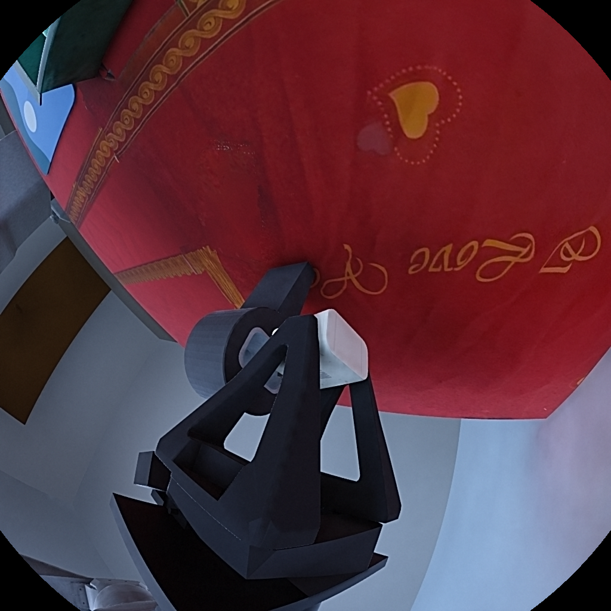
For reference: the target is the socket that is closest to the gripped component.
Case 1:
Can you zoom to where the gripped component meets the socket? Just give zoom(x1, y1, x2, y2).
zoom(140, 220, 360, 440)
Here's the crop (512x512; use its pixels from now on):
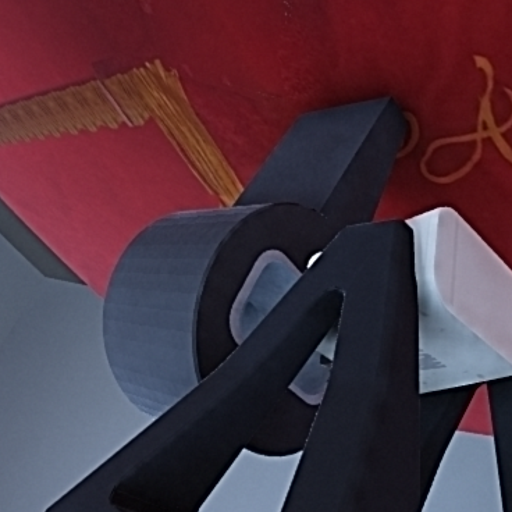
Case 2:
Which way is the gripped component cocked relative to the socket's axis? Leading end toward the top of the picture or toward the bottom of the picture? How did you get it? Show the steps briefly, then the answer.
Leading end at [304, 342]
30 mm back along its center line: [416, 313]
If it were straight, that would be at [422, 353]
The difference has a component of 39.5 px toward the top of the picture
At about 5.23 px/mm, that's 39.5 / 5.23 = 7.6 mm
Its rear end leans asin(7.6 / 30) = 15° that way, so its leading end points toward the bottom of the picture
Answer: Down
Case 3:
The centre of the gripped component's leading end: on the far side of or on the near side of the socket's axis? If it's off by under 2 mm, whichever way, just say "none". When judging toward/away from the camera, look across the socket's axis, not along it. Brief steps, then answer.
Leading end at [304, 342], socket at [295, 331]
Gap along the axis ≈ 10.8 mm
Pushed straight in, it lands at [269, 338]
Its miss has a component of 25.4 px to the near side
Scale that way ≈ 2.92 px/mm
Offset = 25.4 / 2.92 = 8.7 mm
Answer: Near side
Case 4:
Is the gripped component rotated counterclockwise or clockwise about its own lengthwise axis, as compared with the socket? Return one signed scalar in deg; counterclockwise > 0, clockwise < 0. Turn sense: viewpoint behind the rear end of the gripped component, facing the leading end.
5
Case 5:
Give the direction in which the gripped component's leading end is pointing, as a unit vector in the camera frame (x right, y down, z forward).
[-0.79, 0.32, 0.52]
